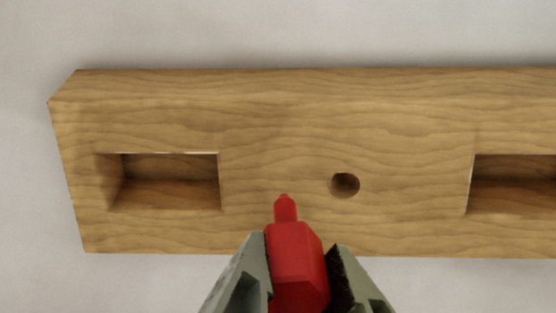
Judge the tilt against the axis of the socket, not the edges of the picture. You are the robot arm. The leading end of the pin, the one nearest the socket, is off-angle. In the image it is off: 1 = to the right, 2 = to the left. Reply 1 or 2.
2
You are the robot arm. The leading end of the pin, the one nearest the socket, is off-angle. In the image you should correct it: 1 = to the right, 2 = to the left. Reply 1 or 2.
1
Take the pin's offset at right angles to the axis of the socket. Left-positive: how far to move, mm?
-19.1 mm
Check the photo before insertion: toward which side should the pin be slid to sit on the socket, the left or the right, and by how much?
The right, 19.1 mm
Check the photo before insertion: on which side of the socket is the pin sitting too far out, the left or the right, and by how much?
The left, 19.1 mm
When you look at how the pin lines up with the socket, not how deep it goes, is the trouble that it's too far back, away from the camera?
No
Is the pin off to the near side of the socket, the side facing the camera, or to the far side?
near
